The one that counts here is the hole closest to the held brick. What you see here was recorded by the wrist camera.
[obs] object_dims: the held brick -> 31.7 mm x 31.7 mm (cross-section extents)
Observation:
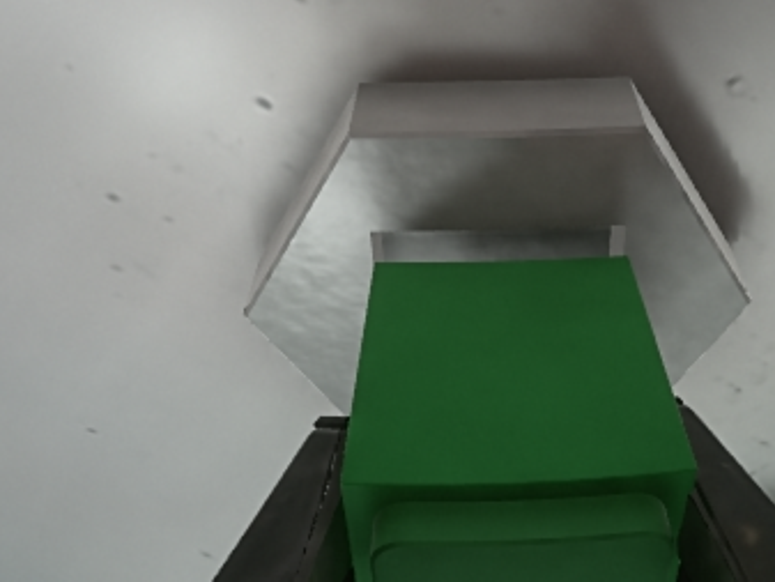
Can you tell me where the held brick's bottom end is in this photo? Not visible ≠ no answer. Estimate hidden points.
x=502, y=358

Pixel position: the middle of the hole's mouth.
x=499, y=321

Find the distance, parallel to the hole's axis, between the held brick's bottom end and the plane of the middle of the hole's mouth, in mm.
8 mm

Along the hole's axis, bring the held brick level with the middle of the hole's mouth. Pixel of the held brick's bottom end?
x=500, y=317

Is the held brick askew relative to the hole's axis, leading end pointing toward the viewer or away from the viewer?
Away

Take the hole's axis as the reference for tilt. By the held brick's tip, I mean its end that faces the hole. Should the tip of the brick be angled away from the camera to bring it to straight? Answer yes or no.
no

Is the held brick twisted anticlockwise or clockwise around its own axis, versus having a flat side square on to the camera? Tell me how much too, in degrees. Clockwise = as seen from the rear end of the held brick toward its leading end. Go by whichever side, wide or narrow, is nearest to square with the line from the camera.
3° clockwise

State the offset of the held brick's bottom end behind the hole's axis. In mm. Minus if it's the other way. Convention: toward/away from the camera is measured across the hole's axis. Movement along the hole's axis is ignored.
-1

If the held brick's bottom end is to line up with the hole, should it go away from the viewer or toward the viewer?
Away

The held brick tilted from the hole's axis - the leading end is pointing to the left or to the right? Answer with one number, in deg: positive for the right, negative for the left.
-1

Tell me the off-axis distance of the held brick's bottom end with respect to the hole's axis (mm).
1
